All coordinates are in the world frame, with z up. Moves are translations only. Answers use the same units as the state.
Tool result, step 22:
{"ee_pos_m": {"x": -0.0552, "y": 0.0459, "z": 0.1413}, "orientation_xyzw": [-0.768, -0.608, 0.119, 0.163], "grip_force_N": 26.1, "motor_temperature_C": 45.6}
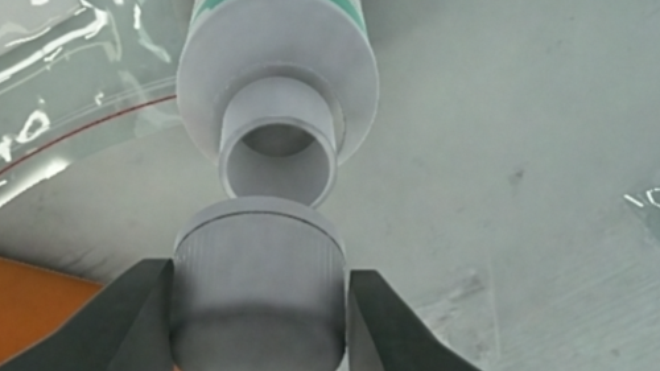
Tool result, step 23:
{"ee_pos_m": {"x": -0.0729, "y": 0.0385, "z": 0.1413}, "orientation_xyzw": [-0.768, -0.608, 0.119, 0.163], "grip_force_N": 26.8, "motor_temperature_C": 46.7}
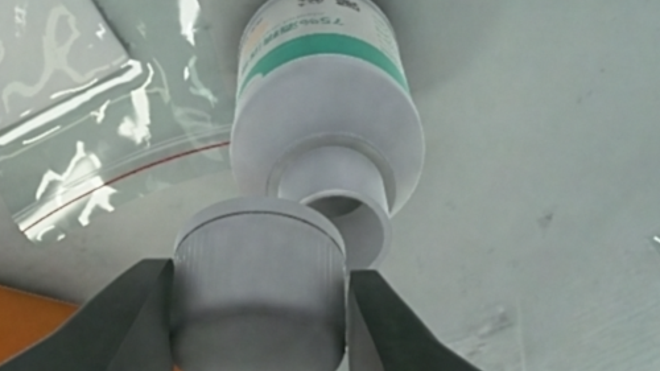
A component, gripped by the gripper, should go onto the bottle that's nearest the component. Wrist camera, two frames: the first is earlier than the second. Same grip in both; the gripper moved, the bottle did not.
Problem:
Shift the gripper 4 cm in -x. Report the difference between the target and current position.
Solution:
{"x": -0.0400, "y": 0.0000, "z": 0.0000}
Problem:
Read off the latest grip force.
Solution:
26.8 N
